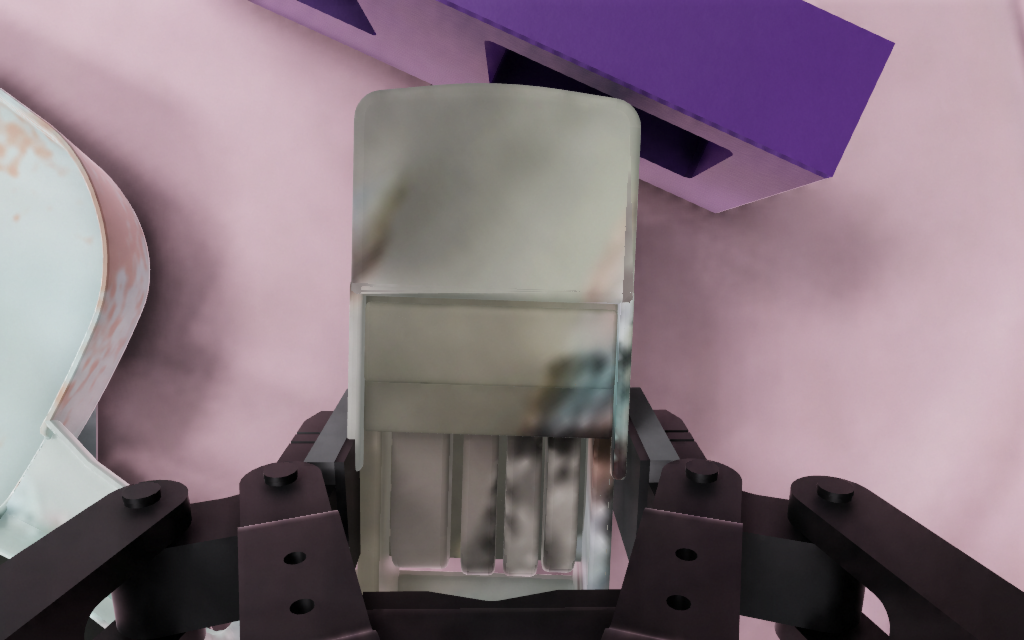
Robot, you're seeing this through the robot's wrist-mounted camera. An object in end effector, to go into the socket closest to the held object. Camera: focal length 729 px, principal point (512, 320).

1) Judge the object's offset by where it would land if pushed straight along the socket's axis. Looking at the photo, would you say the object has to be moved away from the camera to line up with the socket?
Yes
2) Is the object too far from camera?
No
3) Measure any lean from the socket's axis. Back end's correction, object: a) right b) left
b
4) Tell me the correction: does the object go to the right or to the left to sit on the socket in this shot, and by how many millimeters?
To the right, 19 millimeters
